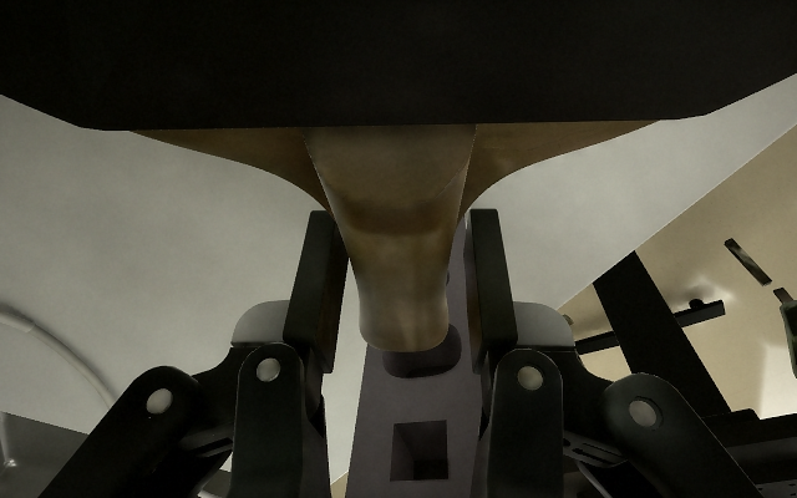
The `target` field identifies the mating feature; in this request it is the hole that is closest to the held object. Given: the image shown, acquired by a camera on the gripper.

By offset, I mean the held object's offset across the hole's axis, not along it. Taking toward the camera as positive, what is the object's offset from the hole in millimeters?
7.7 mm

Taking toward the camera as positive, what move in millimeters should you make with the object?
-7.7 mm

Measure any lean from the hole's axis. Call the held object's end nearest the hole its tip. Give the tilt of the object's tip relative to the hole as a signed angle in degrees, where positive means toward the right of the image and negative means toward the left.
-6°

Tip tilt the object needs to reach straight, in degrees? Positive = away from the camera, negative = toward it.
-24°
